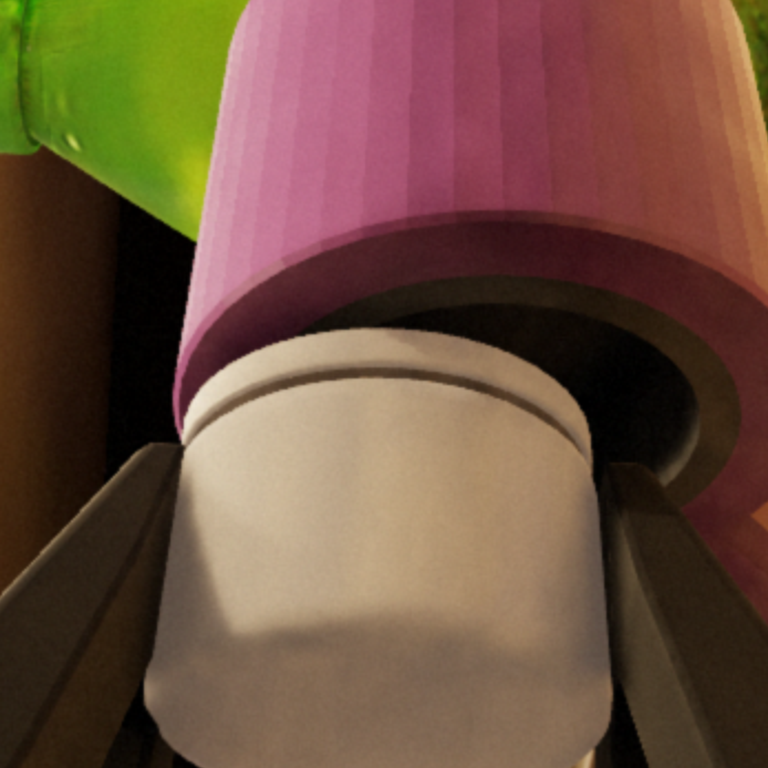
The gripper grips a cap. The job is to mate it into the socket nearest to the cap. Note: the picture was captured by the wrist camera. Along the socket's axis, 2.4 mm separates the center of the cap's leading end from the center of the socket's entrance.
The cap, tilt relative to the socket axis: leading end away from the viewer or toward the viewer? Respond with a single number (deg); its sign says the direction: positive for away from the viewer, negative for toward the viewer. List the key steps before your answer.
If it were straight, the cap would be seen about 57° from end-on
It's seen about 59° from end-on
Its rear end leans 59 - 57 = 2° away from the viewer, so its leading end points toward the viewer
So: -2
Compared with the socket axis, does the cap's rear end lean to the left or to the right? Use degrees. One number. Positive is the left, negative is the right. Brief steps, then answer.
Leading end at (386, 442)
20 mm back along its center line: (377, 709)
If it were straight, that would be at (376, 702)
The difference has a component of 0.6 px to the right
At about 15.12 px/mm, that's 0.6 / 15.12 = 0.0 mm
Its rear end leans asin(0.0 / 20) = 0° that way
So: 0
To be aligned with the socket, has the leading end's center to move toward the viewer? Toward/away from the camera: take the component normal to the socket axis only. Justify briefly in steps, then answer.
Leading end at (386, 442), socket at (493, 432)
Gap along the axis ≈ 2.4 mm
Pushed straight in, it lands at (387, 416)
Its miss has a component of 14.6 px toward the viewer
Scale that way ≈ 7.46 px/mm
Offset = 14.6 / 7.46 = 2.0 mm
So: No
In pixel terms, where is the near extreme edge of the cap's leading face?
(381, 325)
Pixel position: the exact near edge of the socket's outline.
(500, 303)
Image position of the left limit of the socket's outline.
(290, 429)
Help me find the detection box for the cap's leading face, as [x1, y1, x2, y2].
[183, 326, 589, 538]
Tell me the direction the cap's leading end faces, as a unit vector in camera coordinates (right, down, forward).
[0.02, -0.72, 0.69]
